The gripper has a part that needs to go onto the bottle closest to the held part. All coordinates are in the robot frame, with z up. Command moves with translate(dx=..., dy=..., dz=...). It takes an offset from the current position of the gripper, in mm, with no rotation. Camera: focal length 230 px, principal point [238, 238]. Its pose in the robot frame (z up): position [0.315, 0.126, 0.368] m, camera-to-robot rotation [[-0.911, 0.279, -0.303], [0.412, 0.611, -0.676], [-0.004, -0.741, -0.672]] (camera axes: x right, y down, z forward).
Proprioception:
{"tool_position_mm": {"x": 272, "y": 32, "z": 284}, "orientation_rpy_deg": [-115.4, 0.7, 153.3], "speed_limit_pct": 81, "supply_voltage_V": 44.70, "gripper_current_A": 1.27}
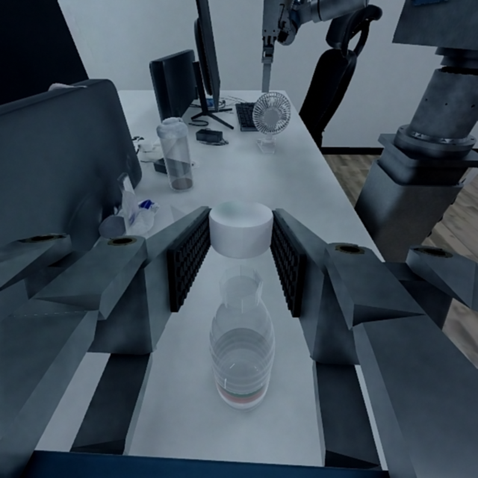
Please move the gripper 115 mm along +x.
translate(dx=115, dy=0, dz=0)
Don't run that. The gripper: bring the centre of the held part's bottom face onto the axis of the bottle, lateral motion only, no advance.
translate(dx=1, dy=3, dz=0)
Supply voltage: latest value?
44.70 V
